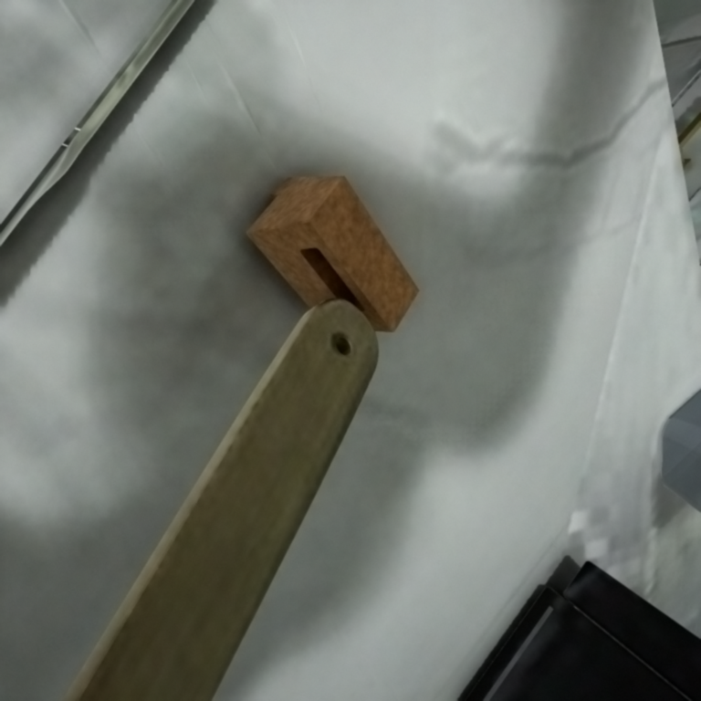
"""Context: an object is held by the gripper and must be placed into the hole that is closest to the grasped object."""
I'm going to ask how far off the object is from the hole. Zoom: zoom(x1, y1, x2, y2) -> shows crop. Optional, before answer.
zoom(110, 160, 530, 580)
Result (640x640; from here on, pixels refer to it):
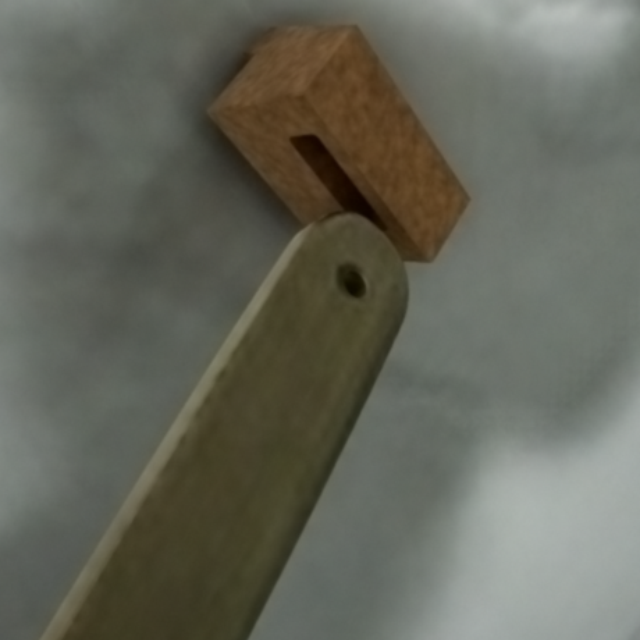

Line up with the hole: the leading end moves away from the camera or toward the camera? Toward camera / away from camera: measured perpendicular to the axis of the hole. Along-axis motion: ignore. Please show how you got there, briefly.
Leading end at [372, 238], hole at [339, 185]
Gap along the axis ≈ 5.5 mm
Pushed straight in, it lands at [383, 220]
Its miss has a component of 3.0 px away from the camera
Scale that way ≈ 2.11 px/mm
Offset = 3.0 / 2.11 = 1.4 mm
=> toward

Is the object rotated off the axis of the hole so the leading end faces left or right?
left

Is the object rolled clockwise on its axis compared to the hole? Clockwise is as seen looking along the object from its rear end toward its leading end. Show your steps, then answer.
Across its leading end, its midline runs from [350, 216] to [392, 259]
Matched to the hole, that would run from [357, 213] to [386, 262]
So it's rolled about 16° counterclockwise
=> no

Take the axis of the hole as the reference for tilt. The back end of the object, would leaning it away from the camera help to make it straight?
Yes

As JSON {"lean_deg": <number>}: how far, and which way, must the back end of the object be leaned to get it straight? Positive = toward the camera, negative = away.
{"lean_deg": -20}
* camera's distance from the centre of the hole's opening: 16.7 cm
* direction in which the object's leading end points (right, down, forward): [0.34, -0.65, 0.68]
